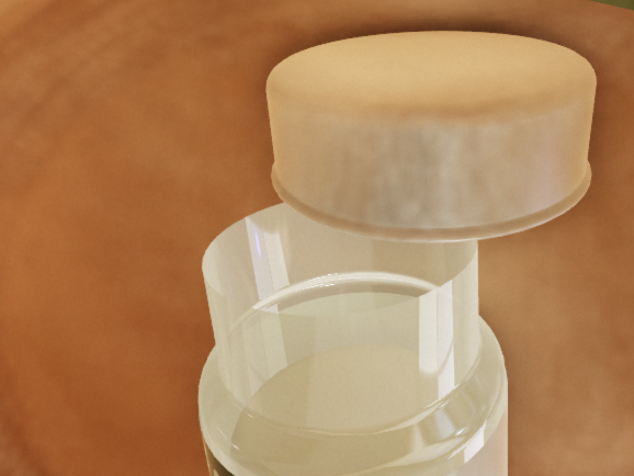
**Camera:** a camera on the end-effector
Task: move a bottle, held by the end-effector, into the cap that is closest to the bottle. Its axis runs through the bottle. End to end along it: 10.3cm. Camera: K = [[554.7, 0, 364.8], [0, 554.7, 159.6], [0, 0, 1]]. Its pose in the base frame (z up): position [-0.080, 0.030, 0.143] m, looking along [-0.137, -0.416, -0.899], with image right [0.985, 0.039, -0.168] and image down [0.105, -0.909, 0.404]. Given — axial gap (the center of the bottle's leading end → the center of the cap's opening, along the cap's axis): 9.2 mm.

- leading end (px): (340, 239)
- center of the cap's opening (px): (426, 161)
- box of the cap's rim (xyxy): [276, 113, 585, 239]
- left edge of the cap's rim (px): (277, 167)
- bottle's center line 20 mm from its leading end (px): (352, 365)
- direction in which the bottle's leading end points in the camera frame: [-0.07, -0.95, -0.30]
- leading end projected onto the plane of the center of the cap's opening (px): (335, 176)

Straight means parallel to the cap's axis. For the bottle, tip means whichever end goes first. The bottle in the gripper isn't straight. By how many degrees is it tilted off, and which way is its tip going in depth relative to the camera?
6°, tip away from the camera

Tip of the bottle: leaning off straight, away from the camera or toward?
Away

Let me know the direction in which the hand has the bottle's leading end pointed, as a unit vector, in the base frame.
[-0.13, 0.99, -0.11]

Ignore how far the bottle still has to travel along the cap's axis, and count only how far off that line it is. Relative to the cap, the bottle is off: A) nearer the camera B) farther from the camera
A

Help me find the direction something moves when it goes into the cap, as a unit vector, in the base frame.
[-0.09, 1.00, 0.00]

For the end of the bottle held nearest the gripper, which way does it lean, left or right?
right

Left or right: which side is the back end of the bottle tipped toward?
Right

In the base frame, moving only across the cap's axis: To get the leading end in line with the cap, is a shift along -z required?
yes

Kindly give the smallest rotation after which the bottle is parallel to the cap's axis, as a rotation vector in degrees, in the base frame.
[6, 1, -2]
